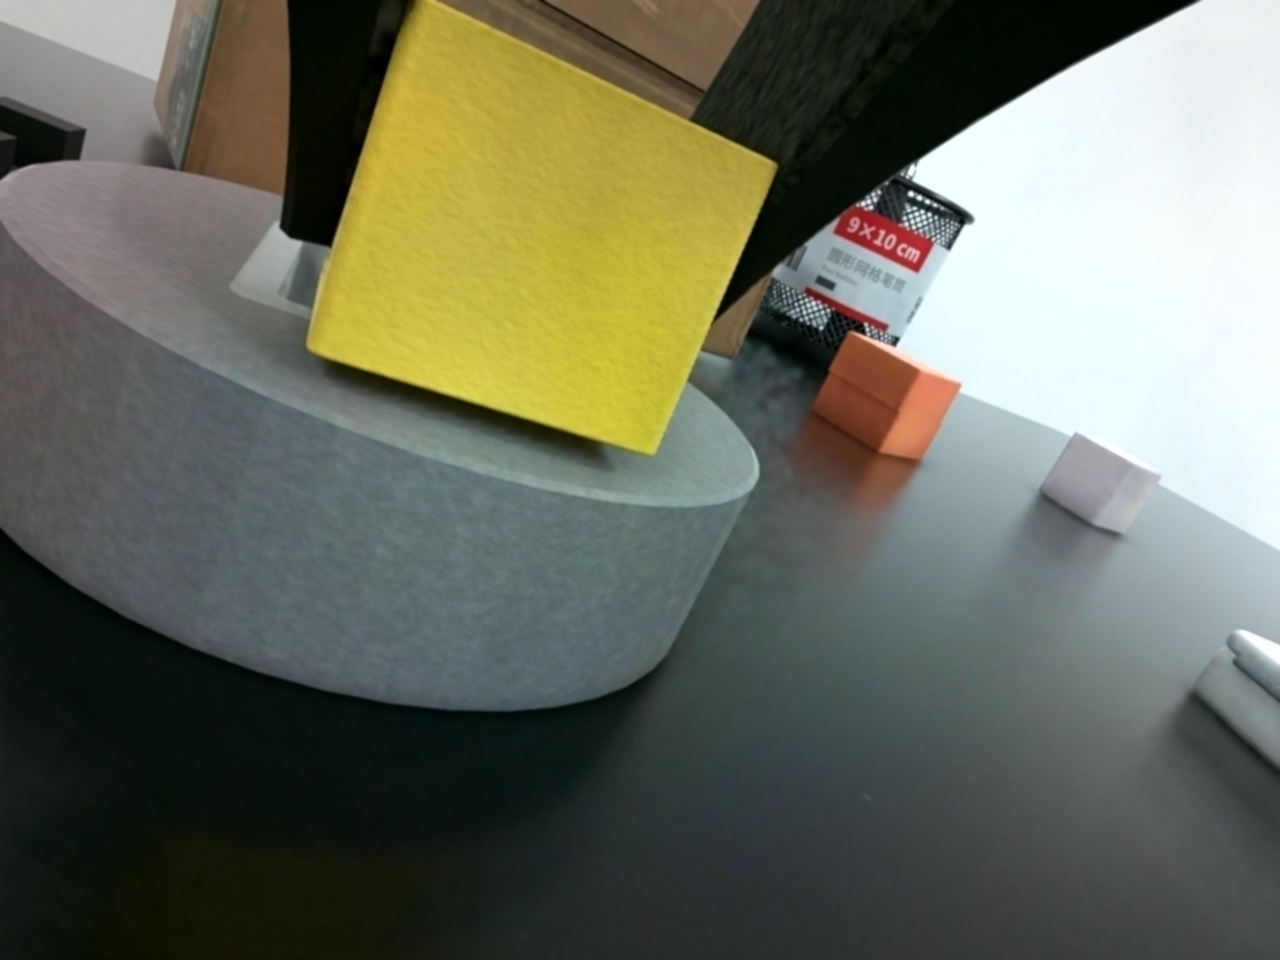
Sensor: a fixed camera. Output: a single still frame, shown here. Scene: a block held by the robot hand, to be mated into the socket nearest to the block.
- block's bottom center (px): (475, 361)
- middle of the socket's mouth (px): (433, 313)
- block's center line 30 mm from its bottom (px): (570, 93)
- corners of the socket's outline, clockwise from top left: (305, 235), (542, 325), (582, 403), (275, 296)
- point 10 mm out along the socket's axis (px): (459, 244)
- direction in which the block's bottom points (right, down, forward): [-0.38, 0.88, 0.28]
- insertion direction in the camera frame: [-0.41, 0.86, 0.31]
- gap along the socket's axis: 2 mm
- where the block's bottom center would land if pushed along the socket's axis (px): (467, 380)

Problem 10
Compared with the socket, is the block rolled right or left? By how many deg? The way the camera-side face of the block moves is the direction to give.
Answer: right, 1 degree

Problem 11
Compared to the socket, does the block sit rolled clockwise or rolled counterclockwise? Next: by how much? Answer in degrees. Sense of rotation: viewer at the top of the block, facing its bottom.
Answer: counterclockwise, 1 degree

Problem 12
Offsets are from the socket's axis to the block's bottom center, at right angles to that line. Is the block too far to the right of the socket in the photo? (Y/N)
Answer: Y

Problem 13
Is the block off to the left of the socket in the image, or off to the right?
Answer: It's off to the right.

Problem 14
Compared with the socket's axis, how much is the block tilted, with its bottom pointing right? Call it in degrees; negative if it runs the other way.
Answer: 1

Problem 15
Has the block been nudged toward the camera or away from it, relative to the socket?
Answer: Toward it

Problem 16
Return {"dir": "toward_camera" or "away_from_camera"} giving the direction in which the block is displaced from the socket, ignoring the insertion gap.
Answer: {"dir": "toward_camera"}

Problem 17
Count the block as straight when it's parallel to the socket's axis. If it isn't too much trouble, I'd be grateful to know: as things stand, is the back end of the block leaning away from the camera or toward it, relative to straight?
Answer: Away

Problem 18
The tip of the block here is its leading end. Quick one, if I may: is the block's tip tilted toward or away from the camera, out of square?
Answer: Toward

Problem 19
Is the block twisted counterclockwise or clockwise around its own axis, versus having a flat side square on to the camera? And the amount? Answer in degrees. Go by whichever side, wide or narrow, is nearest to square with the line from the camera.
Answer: counterclockwise, 11 degrees
